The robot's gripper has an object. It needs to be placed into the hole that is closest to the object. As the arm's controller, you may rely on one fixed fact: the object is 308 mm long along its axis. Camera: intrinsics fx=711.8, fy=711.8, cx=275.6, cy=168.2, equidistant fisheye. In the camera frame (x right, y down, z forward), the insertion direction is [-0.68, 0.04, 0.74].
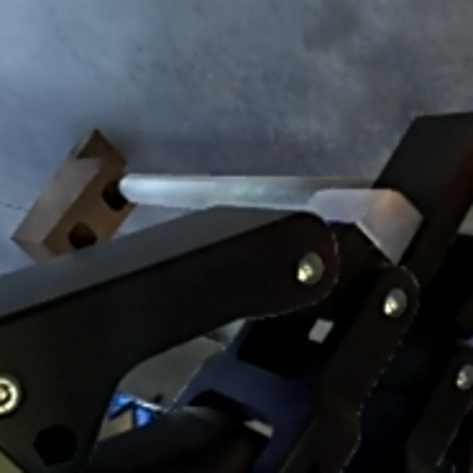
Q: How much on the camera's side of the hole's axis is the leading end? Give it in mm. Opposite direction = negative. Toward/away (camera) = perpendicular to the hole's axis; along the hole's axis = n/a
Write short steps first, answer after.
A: Leading end at [131, 188], hole at [115, 195]
Gap along the axis ≈ 21.8 mm
Pushed straight in, it lands at [105, 189]
Its miss has a component of 10.4 px towards the camera
Scale that way ≈ 2.04 px/mm
Offset = 10.4 / 2.04 = 5.1 mm
Final answer: 5.1
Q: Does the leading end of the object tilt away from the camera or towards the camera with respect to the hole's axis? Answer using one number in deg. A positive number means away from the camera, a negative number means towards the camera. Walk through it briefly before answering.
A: If it were straight, the object would be seen about 31° from end-on
It's seen about 23° from end-on
Its tail end leans 31 - 23 = 8° towards the camera, so its leading end points away from the camera
Final answer: 8
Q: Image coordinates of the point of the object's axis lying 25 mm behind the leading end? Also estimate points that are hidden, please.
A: [158, 188]
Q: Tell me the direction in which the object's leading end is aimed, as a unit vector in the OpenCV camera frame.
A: [-0.57, 0.02, 0.82]
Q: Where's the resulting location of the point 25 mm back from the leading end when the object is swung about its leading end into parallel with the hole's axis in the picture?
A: [166, 187]
